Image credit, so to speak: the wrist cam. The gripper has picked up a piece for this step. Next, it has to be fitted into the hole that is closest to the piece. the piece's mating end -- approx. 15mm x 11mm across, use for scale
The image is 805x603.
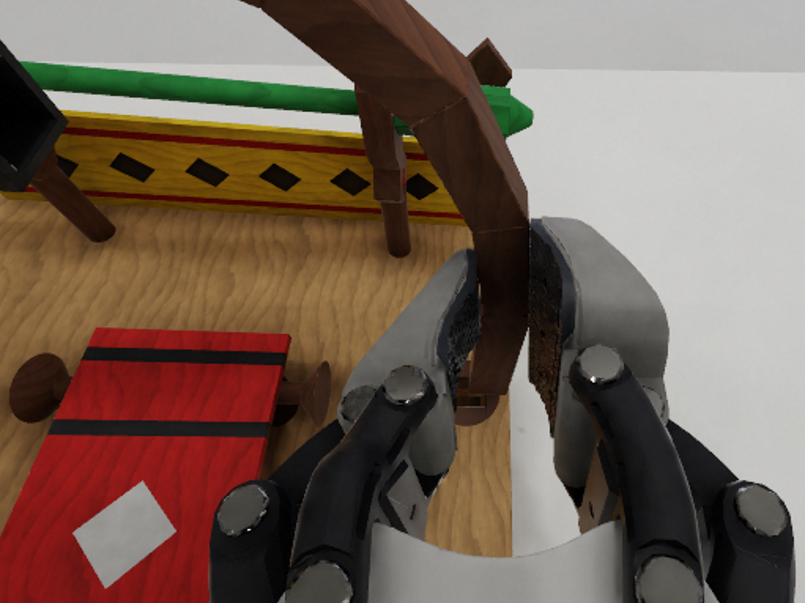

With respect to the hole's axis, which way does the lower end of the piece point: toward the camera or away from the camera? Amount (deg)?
toward, 4 degrees
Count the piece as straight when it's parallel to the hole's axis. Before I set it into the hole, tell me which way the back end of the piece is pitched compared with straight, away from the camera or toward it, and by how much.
Away from the camera by 4°
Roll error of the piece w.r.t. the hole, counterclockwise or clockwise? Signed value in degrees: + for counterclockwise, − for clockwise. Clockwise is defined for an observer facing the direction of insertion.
-1
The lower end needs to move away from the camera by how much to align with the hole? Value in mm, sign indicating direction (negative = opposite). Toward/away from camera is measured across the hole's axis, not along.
-3
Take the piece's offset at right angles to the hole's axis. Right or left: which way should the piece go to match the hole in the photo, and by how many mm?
Left, 8 mm
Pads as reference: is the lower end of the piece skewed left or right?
left
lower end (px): (487, 384)
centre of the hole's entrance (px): (466, 392)
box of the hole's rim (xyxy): [446, 377, 485, 406]
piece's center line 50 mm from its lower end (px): (500, 325)
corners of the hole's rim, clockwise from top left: (448, 377), (485, 378), (485, 406), (446, 405)
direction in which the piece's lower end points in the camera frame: [-0.12, 0.56, 0.82]
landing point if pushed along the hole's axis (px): (485, 389)
